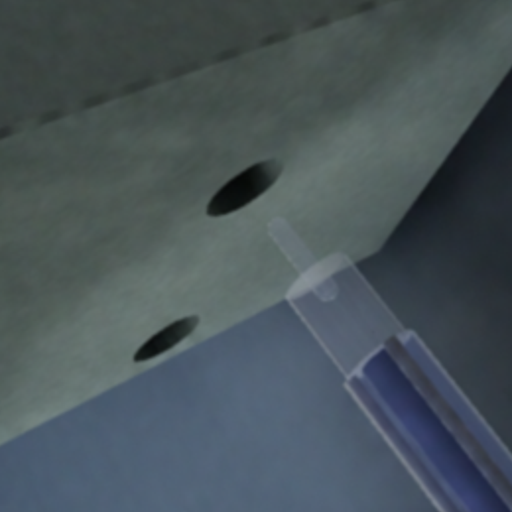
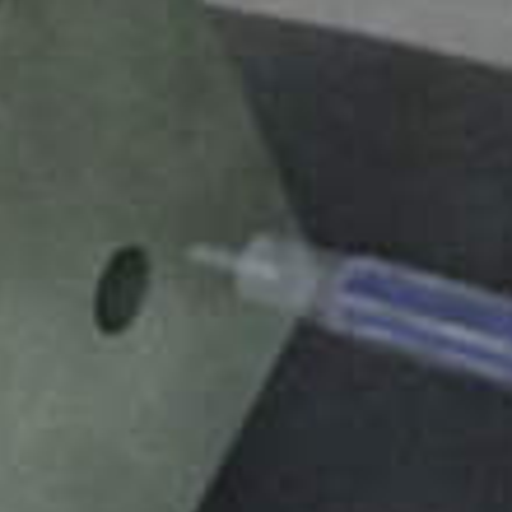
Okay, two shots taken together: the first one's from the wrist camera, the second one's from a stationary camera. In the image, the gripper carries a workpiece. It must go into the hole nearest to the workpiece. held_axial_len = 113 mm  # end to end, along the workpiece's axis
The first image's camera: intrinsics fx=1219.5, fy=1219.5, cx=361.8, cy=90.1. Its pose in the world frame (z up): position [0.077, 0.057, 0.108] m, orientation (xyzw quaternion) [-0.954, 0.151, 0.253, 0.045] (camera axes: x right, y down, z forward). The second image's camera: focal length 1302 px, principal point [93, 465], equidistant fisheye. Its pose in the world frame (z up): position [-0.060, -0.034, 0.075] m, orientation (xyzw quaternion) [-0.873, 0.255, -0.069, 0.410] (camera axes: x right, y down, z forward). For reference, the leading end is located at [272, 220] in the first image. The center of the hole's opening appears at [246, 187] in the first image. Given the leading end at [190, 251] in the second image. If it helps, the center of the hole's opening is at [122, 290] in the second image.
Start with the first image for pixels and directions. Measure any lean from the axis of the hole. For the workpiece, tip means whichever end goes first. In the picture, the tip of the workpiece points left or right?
left
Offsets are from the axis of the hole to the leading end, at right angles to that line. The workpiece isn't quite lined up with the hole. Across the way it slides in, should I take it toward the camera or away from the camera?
away
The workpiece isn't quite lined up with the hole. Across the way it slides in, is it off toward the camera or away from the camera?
toward
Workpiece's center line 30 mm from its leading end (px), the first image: [451, 450]
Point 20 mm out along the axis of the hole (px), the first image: [346, 332]
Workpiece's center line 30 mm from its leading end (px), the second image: [452, 326]
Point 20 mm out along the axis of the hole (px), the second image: [279, 344]
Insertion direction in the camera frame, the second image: [-0.80, -0.34, 0.50]
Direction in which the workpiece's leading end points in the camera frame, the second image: [-0.83, -0.31, 0.46]
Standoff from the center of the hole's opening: 7 mm
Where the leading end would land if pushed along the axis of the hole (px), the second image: [137, 234]
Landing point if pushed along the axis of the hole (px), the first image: [237, 169]
